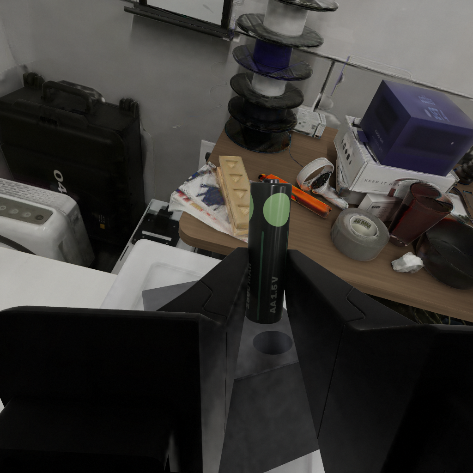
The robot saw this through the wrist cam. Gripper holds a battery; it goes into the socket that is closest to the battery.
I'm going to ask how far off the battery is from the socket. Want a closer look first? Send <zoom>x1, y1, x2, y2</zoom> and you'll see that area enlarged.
<zoom>140, 170, 380, 410</zoom>
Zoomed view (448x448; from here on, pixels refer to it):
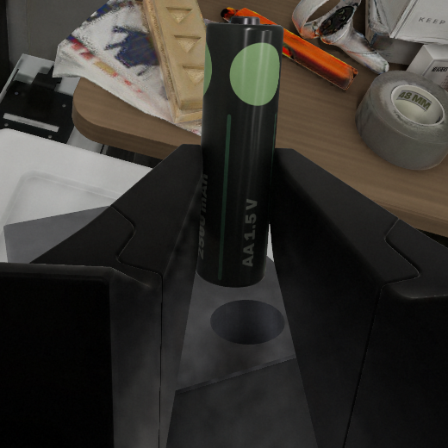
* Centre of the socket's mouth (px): [247, 320]
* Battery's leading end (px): [229, 272]
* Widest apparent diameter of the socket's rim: 75 px
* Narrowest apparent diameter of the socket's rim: 44 px
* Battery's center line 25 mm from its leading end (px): [237, 152]
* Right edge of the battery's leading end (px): [265, 275]
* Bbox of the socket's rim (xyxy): [210, 299, 284, 344]
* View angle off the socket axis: 55°
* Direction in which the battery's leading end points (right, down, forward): [-0.04, 0.98, 0.20]
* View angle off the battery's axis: 64°
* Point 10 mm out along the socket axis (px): [246, 276]
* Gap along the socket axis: 9.8 mm
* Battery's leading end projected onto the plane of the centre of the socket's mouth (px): [231, 315]
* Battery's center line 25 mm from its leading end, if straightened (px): [225, 154]
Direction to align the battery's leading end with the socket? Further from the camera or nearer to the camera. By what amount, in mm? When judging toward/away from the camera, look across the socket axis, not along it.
1.8 mm nearer
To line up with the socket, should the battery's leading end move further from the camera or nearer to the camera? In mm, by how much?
1.8 mm nearer
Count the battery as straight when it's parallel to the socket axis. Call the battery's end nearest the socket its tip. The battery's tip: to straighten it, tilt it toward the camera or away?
Away, by 4°.
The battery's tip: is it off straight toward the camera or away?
Toward, by 4°.
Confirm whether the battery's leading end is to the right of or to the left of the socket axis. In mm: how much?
3.2 mm left
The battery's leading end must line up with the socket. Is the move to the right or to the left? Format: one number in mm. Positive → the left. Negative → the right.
-3.2
